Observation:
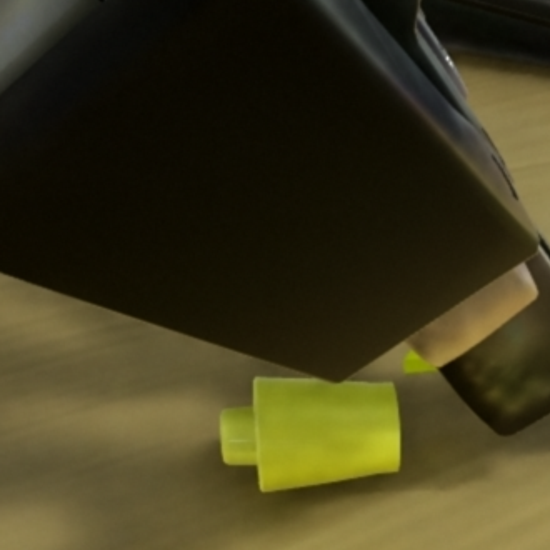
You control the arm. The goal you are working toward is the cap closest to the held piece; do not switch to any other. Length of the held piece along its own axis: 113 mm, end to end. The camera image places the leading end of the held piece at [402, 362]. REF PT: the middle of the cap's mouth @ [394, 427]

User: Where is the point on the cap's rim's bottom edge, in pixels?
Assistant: [396, 466]
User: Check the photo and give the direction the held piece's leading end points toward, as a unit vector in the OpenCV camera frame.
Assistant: [-0.99, 0.10, -0.10]
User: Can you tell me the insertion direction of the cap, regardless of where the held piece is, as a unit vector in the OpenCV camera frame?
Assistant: [-0.99, 0.06, -0.12]
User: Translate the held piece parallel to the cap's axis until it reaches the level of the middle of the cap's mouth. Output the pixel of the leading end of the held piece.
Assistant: [392, 362]
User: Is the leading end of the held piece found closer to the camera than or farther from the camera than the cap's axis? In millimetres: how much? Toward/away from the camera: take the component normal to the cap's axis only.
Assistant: Can't tell exactly from this view: probably between 8 mm closer and 2 mm farther. I'd look again from closer, or from another side.
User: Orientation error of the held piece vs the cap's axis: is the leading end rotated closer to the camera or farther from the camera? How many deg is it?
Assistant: farther, 1.4°
